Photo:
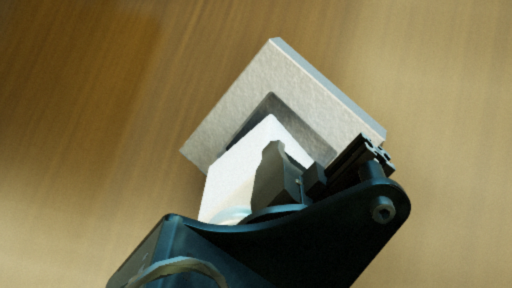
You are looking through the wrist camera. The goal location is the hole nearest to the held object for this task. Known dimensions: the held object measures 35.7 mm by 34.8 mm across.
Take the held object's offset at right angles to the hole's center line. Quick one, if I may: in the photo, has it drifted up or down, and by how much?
Down, 6.2 mm

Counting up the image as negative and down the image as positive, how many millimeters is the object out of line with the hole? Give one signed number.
+6.2 mm

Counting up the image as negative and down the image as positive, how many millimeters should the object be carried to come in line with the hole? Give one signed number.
-6.2 mm

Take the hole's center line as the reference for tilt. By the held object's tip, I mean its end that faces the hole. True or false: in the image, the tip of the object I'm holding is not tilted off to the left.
False

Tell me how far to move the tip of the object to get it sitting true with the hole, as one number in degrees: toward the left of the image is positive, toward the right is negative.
-9°

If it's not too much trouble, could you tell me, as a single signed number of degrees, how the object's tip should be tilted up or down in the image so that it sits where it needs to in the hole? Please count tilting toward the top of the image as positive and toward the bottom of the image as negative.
-5°

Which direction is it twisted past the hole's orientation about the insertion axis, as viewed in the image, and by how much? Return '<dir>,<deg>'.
clockwise,8

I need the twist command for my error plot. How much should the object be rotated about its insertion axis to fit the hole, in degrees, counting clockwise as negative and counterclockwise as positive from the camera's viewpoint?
8°

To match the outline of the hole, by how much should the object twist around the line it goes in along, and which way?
Anticlockwise, 8°.

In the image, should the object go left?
No
